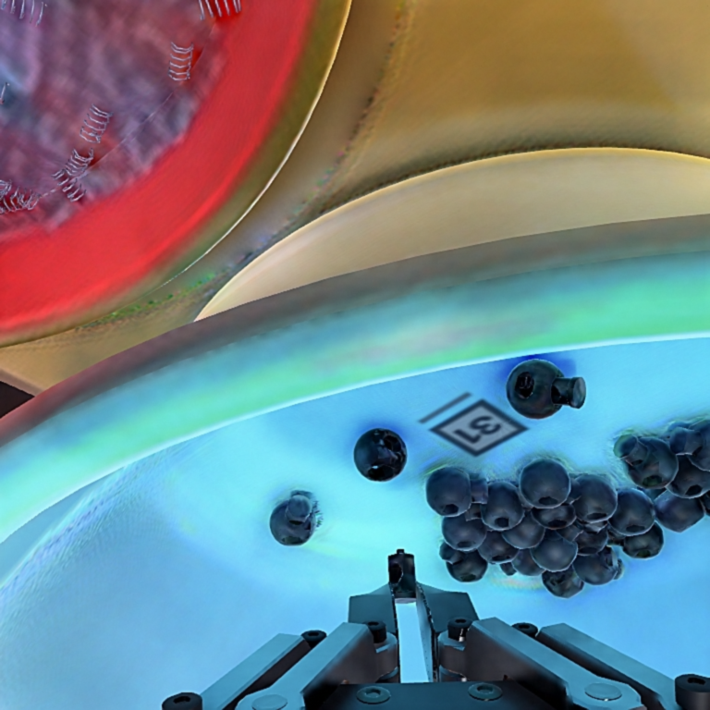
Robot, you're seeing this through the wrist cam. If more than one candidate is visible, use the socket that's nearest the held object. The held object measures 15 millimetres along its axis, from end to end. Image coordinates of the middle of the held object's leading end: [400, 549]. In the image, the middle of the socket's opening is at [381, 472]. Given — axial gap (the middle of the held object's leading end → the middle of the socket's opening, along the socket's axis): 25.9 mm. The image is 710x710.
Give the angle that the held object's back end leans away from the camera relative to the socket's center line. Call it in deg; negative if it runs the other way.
11.8

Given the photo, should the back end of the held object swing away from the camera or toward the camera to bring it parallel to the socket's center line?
Toward

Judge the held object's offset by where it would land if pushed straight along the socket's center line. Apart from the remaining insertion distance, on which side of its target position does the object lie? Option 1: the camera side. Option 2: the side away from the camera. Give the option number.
2

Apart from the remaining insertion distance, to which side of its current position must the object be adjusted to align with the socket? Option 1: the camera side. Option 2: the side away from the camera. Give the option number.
1

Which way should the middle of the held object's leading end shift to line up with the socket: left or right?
Left

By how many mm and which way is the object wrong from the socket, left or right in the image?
4.7 mm right
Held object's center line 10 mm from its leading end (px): [402, 582]
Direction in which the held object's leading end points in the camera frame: [-0.03, -0.87, 0.49]
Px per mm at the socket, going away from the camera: 1.6
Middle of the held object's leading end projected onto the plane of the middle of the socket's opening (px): [395, 477]
